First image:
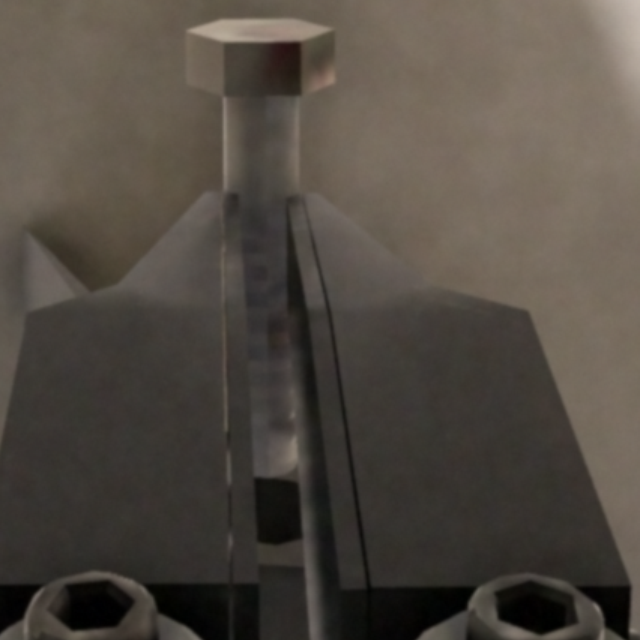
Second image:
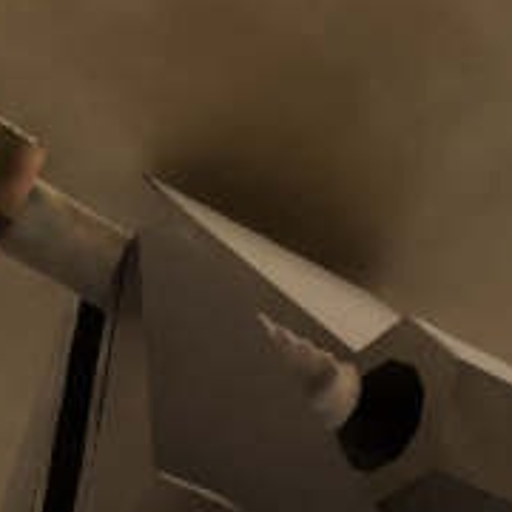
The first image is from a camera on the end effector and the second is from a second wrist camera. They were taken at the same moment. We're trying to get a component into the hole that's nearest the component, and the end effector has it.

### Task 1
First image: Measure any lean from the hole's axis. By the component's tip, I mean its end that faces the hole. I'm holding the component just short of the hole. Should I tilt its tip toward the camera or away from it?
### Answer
Away from the camera.
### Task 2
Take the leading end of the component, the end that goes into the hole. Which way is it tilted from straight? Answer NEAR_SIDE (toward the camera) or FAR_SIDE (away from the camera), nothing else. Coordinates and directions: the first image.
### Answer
NEAR_SIDE
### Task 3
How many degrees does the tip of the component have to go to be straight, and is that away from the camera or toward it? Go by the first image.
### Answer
8°, away from the camera
